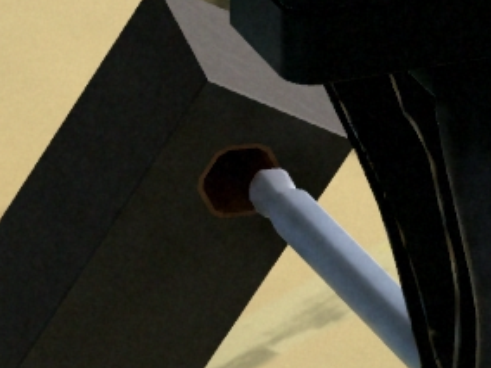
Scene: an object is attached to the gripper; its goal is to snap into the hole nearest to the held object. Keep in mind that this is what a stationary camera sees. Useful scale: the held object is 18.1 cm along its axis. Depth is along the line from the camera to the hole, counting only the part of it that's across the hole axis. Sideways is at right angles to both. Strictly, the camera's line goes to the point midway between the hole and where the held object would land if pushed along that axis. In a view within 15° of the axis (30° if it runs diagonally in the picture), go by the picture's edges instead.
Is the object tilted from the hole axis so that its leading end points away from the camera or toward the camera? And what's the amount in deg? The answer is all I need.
6 degrees away
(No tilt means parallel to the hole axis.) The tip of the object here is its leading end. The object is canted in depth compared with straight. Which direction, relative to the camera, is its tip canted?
Away from the camera
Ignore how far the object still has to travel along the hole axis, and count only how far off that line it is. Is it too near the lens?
Yes
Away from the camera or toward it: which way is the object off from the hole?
toward
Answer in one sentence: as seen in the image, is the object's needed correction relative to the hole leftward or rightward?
Its needed correction is leftward.
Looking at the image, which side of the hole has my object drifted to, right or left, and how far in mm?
Right, 3 mm
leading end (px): (264, 184)
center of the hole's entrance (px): (240, 180)
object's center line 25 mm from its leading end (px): (329, 250)
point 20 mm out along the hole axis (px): (279, 253)
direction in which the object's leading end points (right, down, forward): [-0.39, -0.40, 0.83]
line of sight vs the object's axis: 32 degrees
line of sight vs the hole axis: 37 degrees
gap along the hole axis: 7 mm
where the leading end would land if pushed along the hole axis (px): (251, 160)
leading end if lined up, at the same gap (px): (253, 205)
